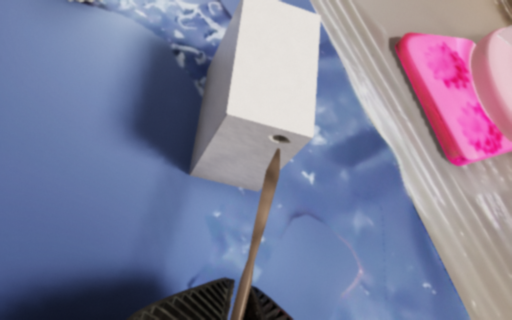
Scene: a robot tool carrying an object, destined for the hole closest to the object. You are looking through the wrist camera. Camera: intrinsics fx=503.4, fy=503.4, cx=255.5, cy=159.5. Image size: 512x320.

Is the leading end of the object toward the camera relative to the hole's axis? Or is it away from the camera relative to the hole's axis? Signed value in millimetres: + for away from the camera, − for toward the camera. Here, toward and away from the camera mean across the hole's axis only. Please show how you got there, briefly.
Leading end at (278, 148), hole at (279, 139)
Gap along the axis ≈ 2.5 mm
Pushed straight in, it lands at (279, 143)
Its miss has a component of 3.7 px away from the camera
Scale that way ≈ 1.32 px/mm
Offset = 3.7 / 1.32 = 2.8 mm
Answer: 2.8

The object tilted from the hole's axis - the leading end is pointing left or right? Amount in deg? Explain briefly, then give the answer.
Leading end at (278, 148)
50 mm back along its center line: (246, 280)
If it were straight, that would be at (265, 284)
The difference has a component of 19.6 px left
At about 3.1 px/mm, that's 19.6 / 3.1 = 6.3 mm
Its back end leans asin(6.3 / 50) = 7° that way, so its leading end points right
Answer: right, 7°
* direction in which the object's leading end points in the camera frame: [0.23, -0.86, 0.46]
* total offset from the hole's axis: 2.8 mm
